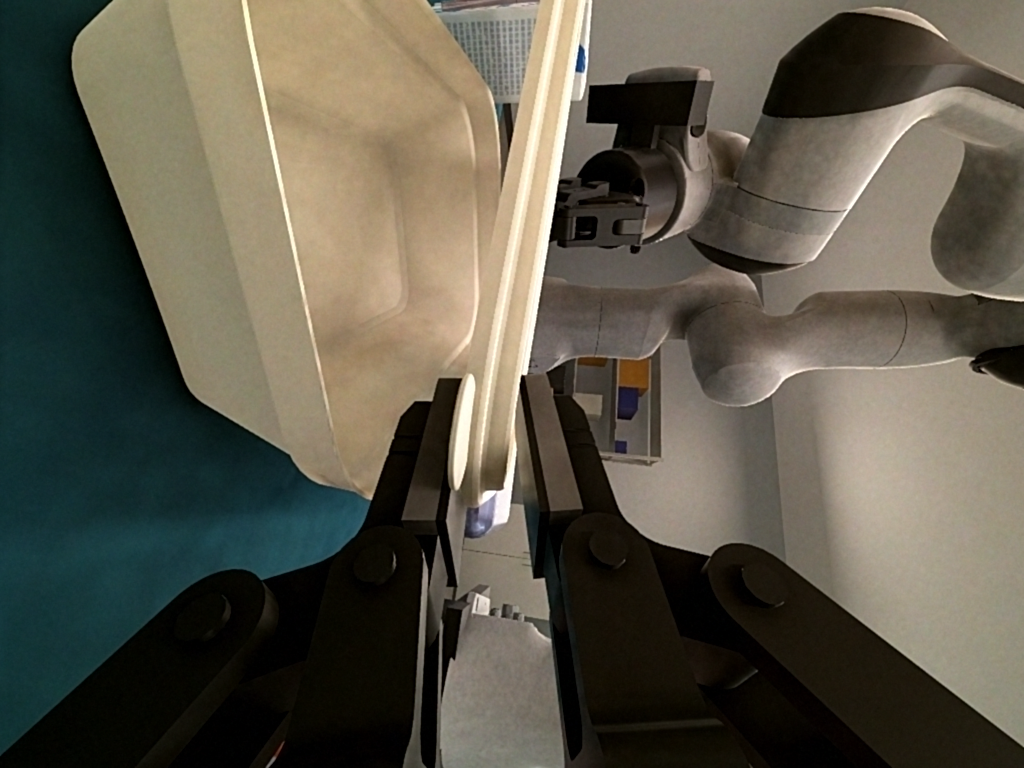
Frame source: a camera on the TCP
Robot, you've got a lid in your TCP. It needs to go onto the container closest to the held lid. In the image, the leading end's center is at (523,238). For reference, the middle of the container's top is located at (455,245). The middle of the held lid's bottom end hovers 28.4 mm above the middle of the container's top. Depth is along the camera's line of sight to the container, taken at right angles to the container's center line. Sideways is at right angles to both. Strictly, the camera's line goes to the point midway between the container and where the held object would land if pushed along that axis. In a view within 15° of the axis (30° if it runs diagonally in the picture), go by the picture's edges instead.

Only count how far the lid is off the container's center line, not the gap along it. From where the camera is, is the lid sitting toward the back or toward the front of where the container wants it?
front
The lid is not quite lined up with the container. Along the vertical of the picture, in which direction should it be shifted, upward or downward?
Downward
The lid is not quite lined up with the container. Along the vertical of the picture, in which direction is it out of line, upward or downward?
Upward
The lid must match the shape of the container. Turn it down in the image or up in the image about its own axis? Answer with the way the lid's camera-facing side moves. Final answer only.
Up
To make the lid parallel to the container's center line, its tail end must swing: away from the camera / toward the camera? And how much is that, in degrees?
4 degrees toward
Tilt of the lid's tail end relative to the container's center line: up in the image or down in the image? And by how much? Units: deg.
6 degrees down
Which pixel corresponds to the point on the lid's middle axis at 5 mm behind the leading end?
(536,240)
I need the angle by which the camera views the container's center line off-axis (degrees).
73
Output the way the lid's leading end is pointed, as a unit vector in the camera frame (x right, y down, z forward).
[-0.99, -0.16, 0.04]
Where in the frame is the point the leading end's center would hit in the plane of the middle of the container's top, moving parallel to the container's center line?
(449,236)
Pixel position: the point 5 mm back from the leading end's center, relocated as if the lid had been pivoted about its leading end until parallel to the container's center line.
(536,239)
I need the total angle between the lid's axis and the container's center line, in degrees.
7
